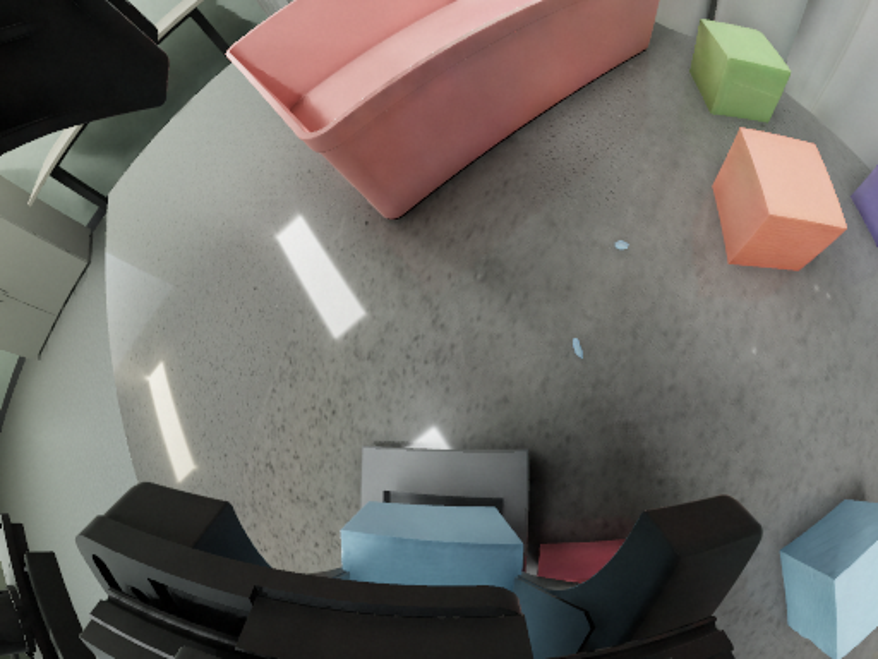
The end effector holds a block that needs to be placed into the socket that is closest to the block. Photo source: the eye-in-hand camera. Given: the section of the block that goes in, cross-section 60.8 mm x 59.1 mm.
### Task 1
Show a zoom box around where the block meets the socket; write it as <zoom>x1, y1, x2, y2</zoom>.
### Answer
<zoom>320, 439, 540, 659</zoom>
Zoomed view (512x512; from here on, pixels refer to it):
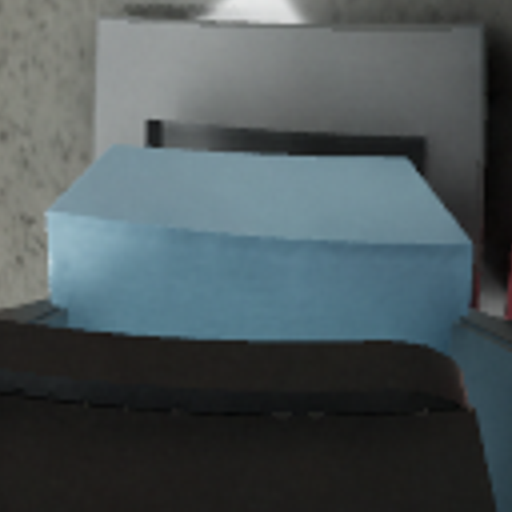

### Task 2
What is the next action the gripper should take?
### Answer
Tilt the block's tail end 16° left, pivoting on its leading end. Then guide it straight in.
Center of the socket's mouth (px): (277, 262)
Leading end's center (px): (254, 285)
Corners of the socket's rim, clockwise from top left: (146, 118), (426, 134), (416, 397), (144, 364)
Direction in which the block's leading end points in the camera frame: [-0.01, 0.27, 0.96]
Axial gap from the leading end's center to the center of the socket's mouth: 19.3 mm
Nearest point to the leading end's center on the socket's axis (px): (252, 286)
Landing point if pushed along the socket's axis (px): (279, 261)
